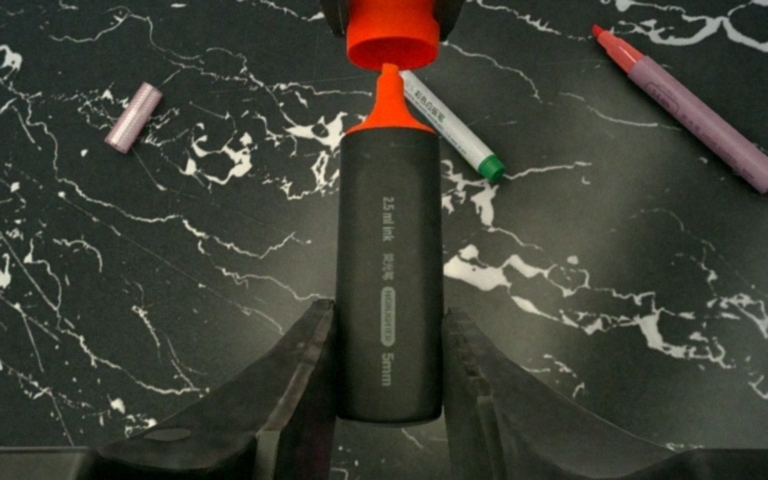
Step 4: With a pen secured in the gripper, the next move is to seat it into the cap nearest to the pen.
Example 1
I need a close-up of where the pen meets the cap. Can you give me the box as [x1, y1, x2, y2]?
[290, 0, 450, 160]
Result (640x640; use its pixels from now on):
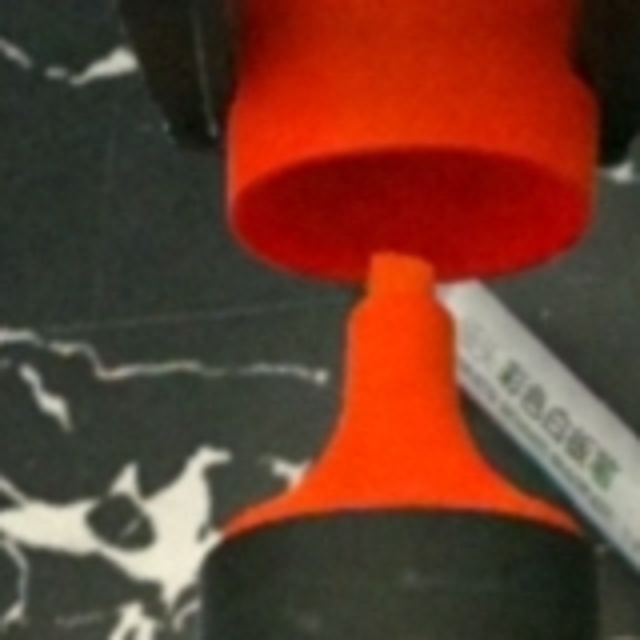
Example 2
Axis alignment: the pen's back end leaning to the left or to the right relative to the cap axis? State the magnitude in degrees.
right, 1°
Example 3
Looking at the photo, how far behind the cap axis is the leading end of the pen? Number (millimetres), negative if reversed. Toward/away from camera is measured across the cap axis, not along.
0
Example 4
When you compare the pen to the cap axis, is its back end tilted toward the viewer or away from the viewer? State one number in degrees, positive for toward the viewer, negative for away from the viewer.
4
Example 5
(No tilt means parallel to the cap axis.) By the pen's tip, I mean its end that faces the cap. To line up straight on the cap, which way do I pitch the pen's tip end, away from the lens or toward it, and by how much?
Toward the lens, 4°
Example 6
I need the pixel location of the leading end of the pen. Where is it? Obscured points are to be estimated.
(401, 253)
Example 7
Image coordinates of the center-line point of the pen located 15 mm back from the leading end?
(400, 424)
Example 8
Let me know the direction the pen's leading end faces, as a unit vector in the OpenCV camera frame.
[0.01, -0.92, 0.39]
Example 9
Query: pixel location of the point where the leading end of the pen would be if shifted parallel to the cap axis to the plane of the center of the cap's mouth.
(402, 220)
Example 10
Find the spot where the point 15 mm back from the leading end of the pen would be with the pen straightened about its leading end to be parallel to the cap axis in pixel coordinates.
(396, 433)
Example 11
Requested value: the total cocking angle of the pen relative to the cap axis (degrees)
4°
